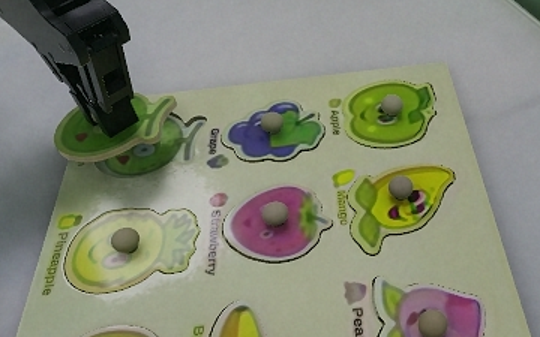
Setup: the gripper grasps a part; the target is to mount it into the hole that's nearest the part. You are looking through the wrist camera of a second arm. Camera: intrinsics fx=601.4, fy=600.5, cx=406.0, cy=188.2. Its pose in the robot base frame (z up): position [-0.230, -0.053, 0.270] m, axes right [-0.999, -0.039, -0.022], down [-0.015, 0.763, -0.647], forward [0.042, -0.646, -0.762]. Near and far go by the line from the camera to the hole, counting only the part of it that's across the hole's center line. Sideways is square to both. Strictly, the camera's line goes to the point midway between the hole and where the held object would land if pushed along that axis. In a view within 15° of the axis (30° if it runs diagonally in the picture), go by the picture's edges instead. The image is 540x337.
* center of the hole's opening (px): (151, 139)
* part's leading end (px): (119, 125)
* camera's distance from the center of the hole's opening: 37.5 cm
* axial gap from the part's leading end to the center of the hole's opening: 19.9 mm
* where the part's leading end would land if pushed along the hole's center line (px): (133, 150)
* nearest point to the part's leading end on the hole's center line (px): (139, 114)
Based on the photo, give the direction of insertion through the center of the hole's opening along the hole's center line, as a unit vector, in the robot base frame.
[0.00, 0.00, -1.00]
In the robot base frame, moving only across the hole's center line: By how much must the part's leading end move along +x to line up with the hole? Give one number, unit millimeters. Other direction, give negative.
-7.9
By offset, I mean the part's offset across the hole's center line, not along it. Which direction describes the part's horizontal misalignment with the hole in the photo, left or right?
Left
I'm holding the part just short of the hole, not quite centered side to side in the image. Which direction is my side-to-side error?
Leftward.
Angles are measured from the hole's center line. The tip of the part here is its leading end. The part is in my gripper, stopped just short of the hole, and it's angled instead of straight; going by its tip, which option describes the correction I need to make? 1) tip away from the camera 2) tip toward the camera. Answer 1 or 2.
1
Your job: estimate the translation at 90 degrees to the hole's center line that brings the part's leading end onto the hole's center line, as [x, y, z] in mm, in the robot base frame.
[-7.9, -8.8, 0.0]
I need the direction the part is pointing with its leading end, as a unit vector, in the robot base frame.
[-0.06, 0.07, -1.00]
